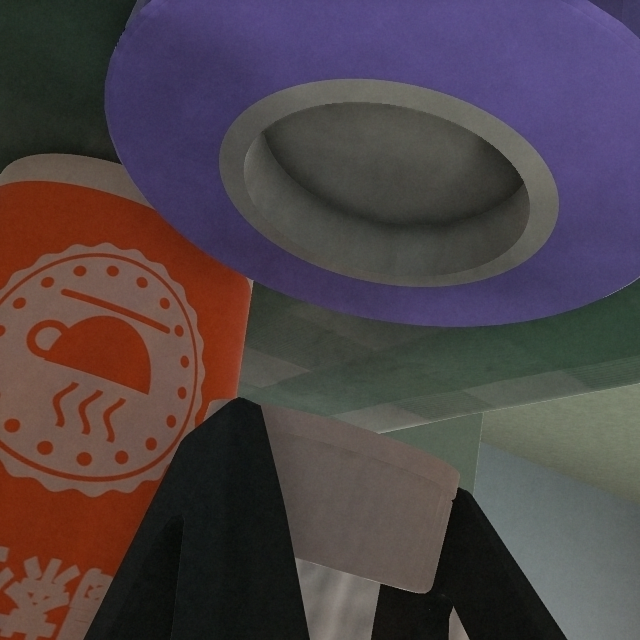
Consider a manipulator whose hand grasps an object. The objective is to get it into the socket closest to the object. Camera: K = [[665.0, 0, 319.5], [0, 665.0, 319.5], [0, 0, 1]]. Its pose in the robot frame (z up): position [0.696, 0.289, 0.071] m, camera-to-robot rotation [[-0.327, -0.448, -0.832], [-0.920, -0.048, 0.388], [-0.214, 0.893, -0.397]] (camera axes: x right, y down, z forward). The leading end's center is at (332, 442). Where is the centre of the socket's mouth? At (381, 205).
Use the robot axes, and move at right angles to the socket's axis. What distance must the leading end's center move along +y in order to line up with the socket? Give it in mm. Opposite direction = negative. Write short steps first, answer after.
Move right ≈ -0.2 mm, along [-0.37, -0.93, 0.00]
Move to the far side ≈ -20.8 mm, along [-0.93, 0.37, 0.00]
y: -0.2 × -0.93 + -20.8 × 0.37 = -7.5 mm
=> -7.5
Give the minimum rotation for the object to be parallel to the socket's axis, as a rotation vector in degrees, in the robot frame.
[5, 3, 0]
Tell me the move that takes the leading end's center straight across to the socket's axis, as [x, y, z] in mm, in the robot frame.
[19.4, -7.5, 0.0]
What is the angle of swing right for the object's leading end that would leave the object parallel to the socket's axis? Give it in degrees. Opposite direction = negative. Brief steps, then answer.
Leading end at (332, 442)
10 mm back along its center line: (313, 510)
If it were straight, that would be at (317, 510)
The difference has a component of 4.3 px left
At about 7.01 px/mm, that's 4.3 / 7.01 = 0.6 mm
Its tail end leans asin(0.6 / 10) = 3° that way, so its leading end points right
=> -3
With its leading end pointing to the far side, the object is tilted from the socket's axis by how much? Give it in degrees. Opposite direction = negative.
-5
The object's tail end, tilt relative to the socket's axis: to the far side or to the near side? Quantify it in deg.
far side, 5 deg
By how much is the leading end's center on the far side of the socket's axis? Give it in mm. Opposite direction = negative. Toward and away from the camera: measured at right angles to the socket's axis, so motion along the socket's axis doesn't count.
20.8
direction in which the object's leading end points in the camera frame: [0.27, -0.91, 0.31]
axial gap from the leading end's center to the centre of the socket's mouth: 28.7 mm
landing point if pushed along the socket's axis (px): (367, 275)
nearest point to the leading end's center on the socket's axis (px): (339, 402)
